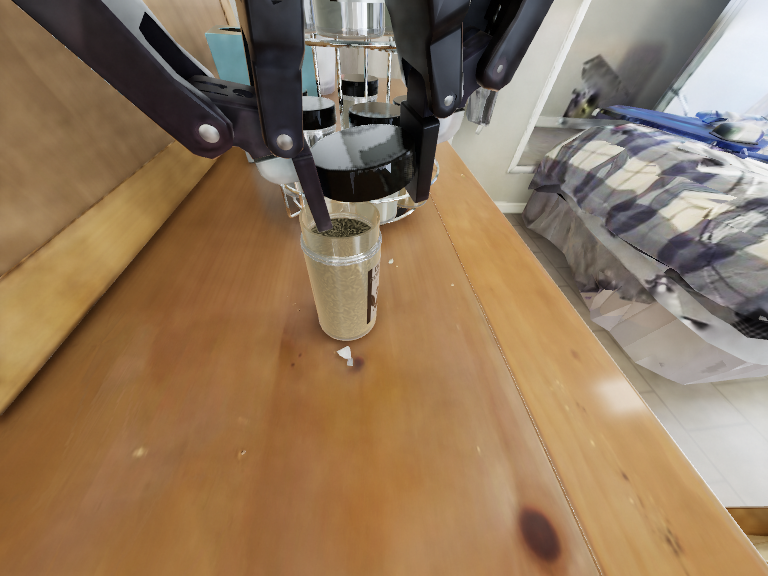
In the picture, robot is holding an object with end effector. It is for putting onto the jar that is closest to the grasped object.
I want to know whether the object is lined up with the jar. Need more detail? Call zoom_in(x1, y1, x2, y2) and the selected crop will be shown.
zoom_in(210, 70, 440, 300)
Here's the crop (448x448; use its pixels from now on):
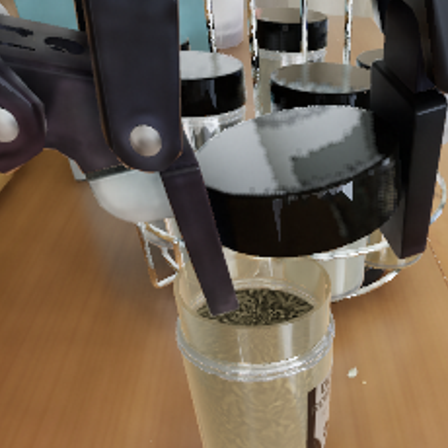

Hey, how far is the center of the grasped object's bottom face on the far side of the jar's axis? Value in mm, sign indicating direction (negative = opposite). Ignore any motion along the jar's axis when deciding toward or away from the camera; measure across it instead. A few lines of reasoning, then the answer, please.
Bottom at x=303, y=203, jar at x=253, y=281
Gap along the axis ≈ 19.3 mm
Pushed straight on, it lands at x=302, y=277
Its miss has a component of 3.8 px away from the camera
Scale that way ≈ 2.15 px/mm
Offset = 3.8 / 2.15 = 1.8 mm
Final answer: +1.8

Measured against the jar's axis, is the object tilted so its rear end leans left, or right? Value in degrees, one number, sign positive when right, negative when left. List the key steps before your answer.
Bottom at x=303, y=203
10 mm back along its center line: x=295, y=157
If it were straight, that would be at x=303, y=156
The difference has a component of 8.5 px left
At about 4.67 px/mm, that's 8.5 / 4.67 = 1.8 mm
Its rear end leans asin(1.8 / 10) = 10° that way, so its bottom points right
Final answer: -10

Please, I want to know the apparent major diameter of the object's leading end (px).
196

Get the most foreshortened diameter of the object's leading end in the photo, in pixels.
94

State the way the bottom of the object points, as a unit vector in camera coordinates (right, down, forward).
[0.12, 0.63, 0.77]
